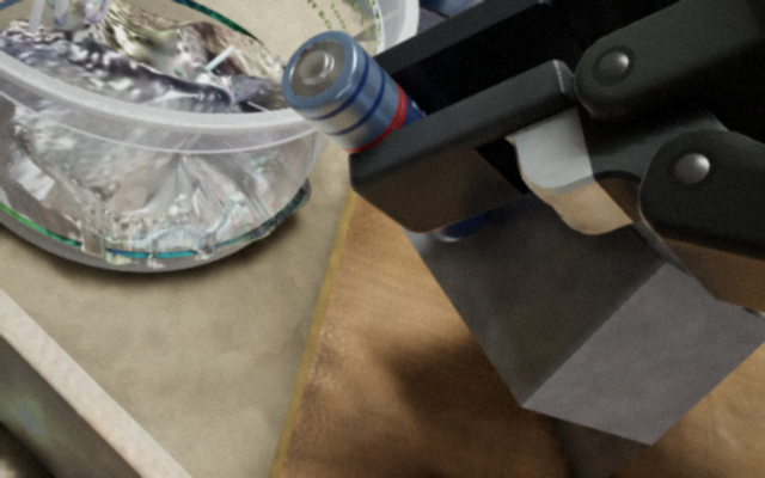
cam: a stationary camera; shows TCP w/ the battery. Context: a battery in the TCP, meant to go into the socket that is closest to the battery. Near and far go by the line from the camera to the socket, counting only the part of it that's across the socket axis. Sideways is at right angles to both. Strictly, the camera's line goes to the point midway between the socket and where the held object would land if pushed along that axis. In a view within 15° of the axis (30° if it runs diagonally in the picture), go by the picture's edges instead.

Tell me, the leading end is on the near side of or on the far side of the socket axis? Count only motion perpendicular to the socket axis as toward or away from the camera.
Near side
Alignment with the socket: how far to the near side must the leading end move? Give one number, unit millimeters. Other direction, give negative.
-4
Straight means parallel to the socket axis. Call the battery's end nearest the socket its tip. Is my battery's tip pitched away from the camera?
Yes.
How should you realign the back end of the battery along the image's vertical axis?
Tilt it down
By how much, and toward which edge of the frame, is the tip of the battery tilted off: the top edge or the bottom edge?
9° toward the bottom edge
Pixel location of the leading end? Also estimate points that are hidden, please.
[463, 206]
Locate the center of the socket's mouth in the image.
[456, 205]
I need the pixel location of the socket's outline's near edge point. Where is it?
[481, 218]
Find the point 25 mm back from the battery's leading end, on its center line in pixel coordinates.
[398, 145]
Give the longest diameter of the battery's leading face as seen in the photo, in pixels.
73
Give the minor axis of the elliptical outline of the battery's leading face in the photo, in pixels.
57
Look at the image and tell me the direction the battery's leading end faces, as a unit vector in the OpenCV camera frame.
[0.51, 0.38, 0.77]
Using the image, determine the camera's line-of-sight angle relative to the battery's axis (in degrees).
37
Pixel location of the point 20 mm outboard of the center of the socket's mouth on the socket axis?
[388, 169]
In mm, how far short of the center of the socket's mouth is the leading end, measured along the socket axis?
2 mm
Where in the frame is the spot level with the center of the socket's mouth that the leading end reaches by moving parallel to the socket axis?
[471, 210]
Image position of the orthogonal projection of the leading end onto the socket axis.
[448, 201]
